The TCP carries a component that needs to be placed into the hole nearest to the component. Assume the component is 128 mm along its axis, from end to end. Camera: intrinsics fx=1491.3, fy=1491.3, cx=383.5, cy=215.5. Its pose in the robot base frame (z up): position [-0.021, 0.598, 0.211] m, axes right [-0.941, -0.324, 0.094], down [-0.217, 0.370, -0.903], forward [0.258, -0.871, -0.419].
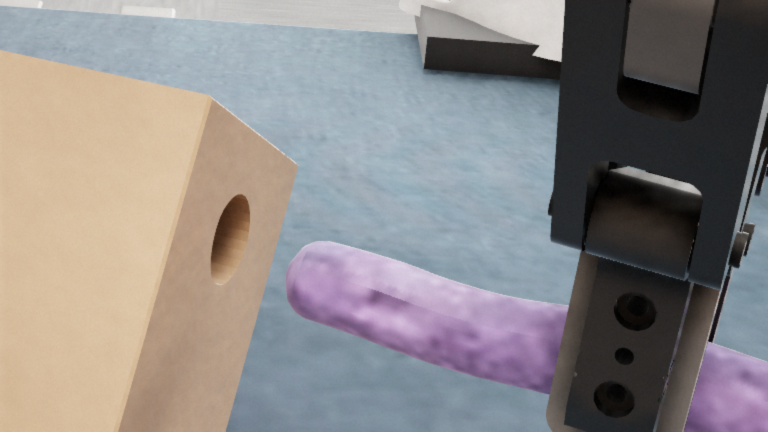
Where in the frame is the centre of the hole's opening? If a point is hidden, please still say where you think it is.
(230, 240)
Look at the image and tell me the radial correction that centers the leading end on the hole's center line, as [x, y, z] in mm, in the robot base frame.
[0.0, -1.9, 2.1]
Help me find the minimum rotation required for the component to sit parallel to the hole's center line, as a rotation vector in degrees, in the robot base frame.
[0, 3, 4]
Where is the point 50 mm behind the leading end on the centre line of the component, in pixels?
(552, 355)
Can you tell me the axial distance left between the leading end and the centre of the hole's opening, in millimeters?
13 mm
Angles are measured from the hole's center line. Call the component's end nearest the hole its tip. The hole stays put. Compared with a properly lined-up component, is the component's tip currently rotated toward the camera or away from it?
The tip is rotated 1.9° away from the camera.
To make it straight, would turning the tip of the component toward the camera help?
Yes
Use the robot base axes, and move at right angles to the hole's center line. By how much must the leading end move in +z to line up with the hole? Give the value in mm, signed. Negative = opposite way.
2
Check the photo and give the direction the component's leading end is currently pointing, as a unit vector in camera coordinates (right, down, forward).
[-0.91, -0.28, 0.29]
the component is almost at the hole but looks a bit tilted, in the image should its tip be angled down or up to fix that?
its tip should be angled down.
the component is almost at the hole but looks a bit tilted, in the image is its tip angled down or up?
its tip is angled up.
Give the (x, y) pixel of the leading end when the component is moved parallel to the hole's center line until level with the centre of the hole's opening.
(225, 254)
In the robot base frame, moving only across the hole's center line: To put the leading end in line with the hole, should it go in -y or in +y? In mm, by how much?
-y, 2 mm
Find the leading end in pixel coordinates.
(290, 270)
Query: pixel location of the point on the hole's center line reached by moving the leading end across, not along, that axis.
(295, 255)
